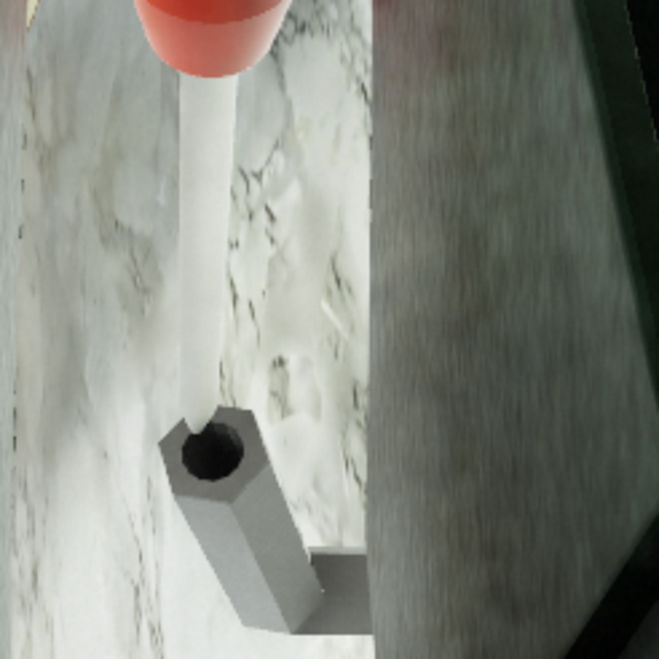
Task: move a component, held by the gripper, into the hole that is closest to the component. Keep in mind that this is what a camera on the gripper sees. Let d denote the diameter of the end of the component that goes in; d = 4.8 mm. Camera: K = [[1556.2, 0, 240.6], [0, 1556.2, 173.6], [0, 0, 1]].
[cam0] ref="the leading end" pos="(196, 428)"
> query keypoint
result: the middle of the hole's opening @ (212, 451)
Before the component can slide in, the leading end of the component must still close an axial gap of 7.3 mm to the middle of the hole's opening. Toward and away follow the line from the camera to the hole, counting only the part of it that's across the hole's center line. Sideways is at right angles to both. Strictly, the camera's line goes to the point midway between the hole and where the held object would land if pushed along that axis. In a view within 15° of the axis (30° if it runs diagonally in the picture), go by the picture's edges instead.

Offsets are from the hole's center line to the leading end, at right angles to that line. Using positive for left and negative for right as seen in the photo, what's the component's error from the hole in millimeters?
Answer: +0.6 mm
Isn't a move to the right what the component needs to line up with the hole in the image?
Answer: Yes
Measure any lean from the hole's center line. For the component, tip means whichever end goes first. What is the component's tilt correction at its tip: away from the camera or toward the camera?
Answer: The tip needs 8° toward the camera.
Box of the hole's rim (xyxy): [181, 421, 243, 481]
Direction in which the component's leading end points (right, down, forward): [-0.04, 0.52, 0.85]
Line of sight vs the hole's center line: 27°
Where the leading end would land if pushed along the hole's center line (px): (208, 453)
